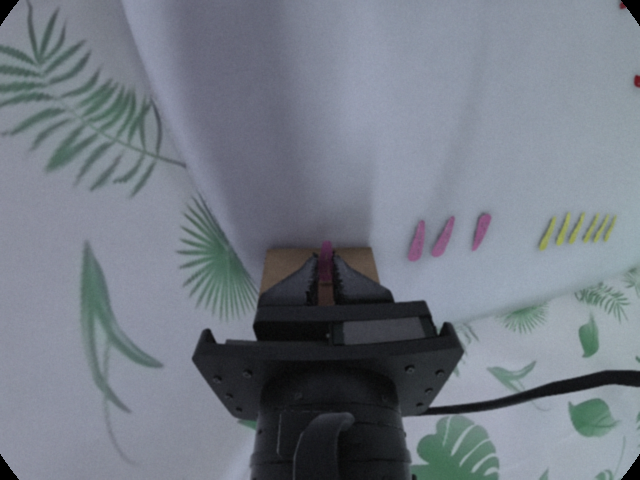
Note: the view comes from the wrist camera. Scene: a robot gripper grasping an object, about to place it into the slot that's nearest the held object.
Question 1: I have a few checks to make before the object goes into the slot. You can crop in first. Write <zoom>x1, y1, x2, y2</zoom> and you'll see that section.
<zoom>280, 210, 380, 310</zoom>
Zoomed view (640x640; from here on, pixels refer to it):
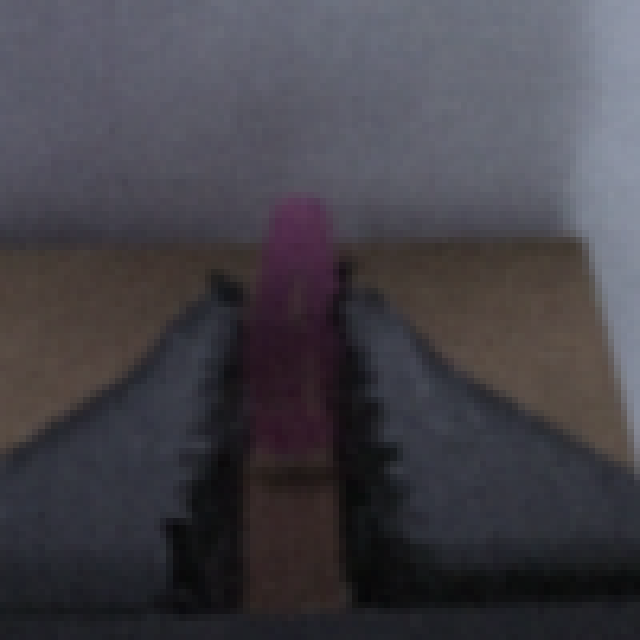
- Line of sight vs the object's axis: 30.8 degrees

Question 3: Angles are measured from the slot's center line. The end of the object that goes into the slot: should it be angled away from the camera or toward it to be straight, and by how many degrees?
Toward the camera, 10.4°

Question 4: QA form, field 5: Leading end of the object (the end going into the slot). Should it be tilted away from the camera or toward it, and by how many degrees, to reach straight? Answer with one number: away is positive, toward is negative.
-10.4°
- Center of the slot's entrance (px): (287, 479)
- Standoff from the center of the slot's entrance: 2.0 mm
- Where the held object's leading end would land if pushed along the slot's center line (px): (288, 464)

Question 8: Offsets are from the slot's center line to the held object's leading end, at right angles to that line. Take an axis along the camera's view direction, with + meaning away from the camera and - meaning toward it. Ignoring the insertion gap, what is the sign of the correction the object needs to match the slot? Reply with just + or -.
-
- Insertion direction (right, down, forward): [0.01, 0.77, 0.64]
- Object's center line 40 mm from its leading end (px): (300, 240)
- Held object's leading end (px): (288, 453)
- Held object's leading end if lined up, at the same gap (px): (287, 467)
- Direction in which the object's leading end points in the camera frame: [-0.01, 0.64, 0.77]
